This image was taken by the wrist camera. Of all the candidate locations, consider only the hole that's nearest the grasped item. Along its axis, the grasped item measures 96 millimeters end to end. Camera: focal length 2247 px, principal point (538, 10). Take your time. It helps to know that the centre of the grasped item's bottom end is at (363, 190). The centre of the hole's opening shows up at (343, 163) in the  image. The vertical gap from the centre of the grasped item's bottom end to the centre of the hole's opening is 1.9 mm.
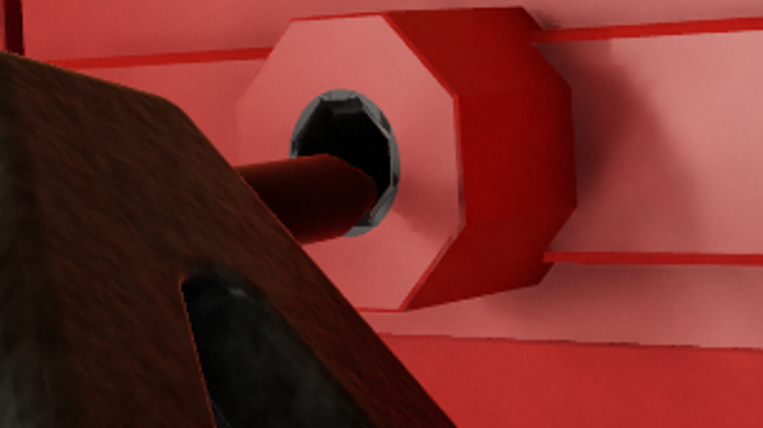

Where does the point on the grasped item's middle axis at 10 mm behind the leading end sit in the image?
(296, 202)
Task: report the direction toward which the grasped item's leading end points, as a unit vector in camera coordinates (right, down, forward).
[0.38, 0.00, 0.92]
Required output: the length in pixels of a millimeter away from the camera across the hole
10.1
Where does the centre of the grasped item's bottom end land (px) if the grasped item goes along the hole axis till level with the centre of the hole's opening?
(380, 188)
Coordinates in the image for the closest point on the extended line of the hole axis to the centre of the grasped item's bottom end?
(326, 165)
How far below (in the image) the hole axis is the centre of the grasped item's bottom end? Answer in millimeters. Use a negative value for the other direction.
2.2
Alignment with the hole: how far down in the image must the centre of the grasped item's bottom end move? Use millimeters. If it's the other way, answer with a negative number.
-2.2
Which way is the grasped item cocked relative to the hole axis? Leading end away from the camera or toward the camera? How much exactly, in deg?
Away, 14.1°
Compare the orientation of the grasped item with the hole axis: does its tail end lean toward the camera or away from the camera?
Toward
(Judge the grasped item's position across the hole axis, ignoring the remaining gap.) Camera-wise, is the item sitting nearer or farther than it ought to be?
nearer
